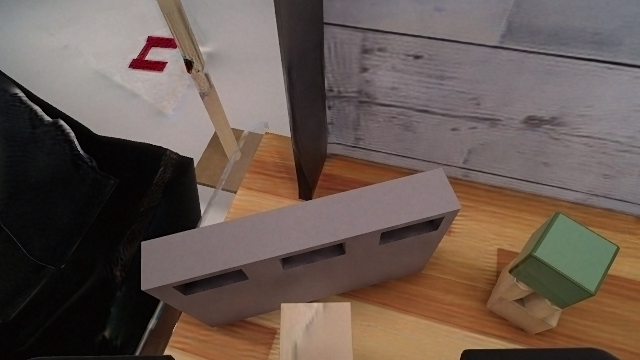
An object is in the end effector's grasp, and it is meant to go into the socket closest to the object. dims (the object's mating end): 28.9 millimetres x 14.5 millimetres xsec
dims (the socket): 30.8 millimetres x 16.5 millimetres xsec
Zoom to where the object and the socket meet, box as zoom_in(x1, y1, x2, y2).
zoom_in(220, 170, 410, 360)
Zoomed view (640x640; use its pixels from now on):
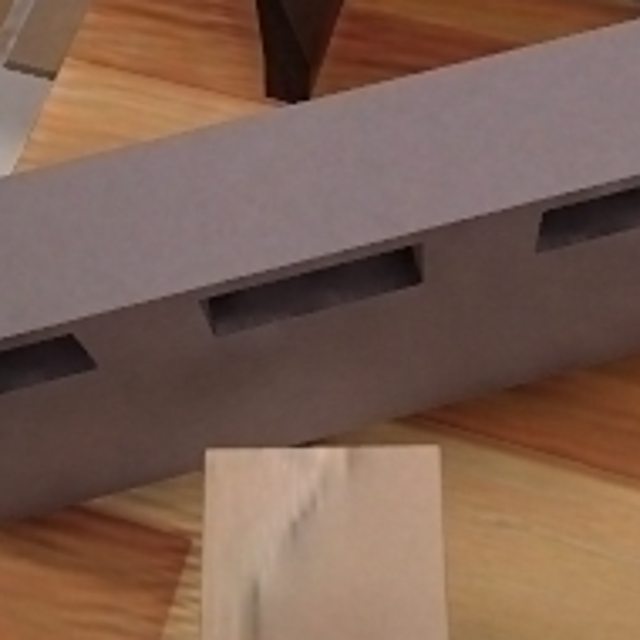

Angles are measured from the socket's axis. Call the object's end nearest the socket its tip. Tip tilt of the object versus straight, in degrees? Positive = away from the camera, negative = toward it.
-4°

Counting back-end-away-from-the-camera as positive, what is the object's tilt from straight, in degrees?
4 degrees

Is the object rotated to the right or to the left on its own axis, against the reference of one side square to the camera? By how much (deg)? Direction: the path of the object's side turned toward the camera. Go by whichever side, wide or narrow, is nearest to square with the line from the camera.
left, 1°

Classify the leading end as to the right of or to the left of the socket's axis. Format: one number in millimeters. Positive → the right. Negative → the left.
-4

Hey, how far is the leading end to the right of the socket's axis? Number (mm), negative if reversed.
-4

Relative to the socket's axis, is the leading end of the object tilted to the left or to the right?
right

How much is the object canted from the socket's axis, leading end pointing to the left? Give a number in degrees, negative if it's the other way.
-13

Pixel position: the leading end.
x=323, y=453

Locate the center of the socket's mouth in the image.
x=315, y=291

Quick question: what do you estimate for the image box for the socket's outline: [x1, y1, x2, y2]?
[197, 242, 423, 337]

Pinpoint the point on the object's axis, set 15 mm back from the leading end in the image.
x=324, y=582

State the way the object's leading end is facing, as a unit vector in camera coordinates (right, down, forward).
[-0.01, -0.89, 0.45]

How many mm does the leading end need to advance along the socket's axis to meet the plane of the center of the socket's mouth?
22 mm

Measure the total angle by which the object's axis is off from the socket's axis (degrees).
14°
